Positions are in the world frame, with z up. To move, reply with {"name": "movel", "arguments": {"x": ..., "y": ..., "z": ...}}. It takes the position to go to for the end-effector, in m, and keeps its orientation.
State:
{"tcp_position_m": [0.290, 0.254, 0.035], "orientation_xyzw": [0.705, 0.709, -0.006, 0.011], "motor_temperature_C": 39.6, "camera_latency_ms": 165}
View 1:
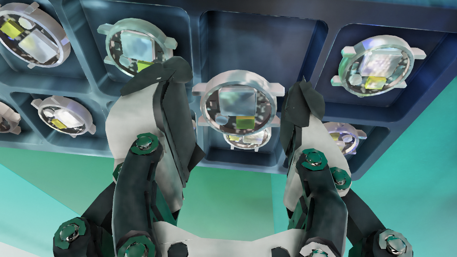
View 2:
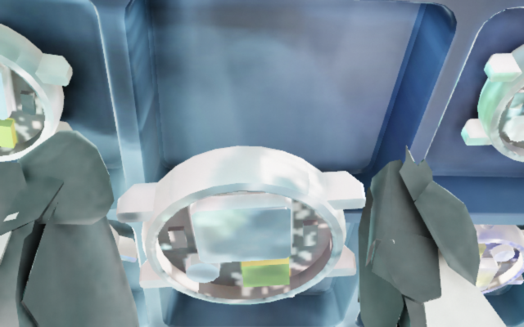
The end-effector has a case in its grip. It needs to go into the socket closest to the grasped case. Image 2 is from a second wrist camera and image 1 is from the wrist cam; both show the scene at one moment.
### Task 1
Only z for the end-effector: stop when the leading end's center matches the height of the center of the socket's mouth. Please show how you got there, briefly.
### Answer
Now at [0.290, 0.254, 0.035]
Move by [0.000, 0.000, -0.024]
x: 0.290 + 0.000 = 0.290
y: 0.254 + 0.000 = 0.254
z: 0.035 - 0.024 = 0.011
Answer: {"name": "movel", "arguments": {"x": 0.290, "y": 0.254, "z": 0.011}}
